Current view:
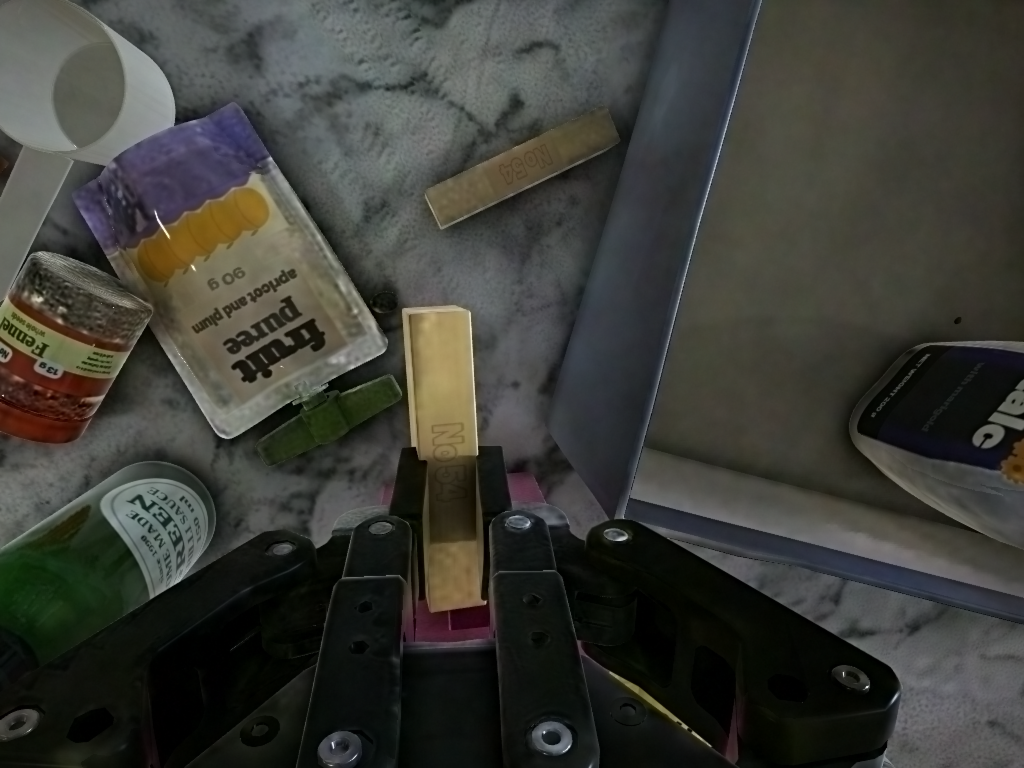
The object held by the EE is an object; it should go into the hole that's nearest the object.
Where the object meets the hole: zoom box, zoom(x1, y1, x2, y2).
zoom(150, 220, 680, 750)
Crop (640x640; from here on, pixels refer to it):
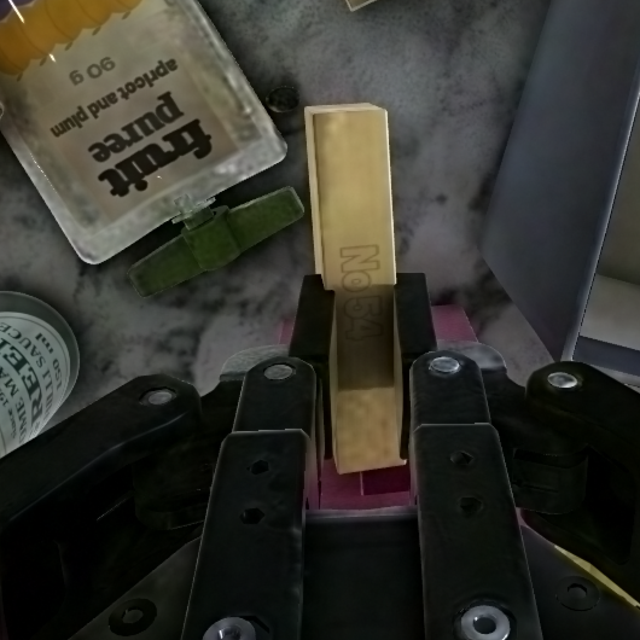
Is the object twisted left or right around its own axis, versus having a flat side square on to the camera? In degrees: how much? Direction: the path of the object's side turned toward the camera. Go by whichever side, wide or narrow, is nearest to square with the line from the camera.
6° right
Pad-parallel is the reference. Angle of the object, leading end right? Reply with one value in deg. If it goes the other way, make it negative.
3
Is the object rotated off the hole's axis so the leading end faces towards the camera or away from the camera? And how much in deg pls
0°
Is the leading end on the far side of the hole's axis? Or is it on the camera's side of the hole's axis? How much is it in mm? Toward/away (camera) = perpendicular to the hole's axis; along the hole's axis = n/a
2.5 mm to the camera's side
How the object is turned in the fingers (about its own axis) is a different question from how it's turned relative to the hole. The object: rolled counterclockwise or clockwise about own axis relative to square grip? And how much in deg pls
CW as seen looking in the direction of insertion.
8° counterclockwise
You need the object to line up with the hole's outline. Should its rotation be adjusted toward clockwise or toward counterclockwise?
It should be adjusted toward clockwise.
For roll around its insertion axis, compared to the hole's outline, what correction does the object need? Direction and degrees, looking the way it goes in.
Clockwise 6°
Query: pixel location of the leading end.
[364, 444]
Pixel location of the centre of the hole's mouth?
[401, 459]
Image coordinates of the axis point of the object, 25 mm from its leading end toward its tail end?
[357, 337]
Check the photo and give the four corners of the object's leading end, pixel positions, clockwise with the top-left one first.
[326, 425], [387, 417], [406, 465], [337, 475]
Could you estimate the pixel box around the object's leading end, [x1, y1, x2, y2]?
[326, 417, 406, 475]
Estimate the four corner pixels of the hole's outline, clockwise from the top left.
[358, 435], [436, 427], [450, 486], [361, 496]
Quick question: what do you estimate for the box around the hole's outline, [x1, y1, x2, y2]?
[358, 427, 450, 496]
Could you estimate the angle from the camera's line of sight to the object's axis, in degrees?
65
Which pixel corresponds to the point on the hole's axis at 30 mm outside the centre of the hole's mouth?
[392, 333]
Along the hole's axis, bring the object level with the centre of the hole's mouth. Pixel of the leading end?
[366, 467]
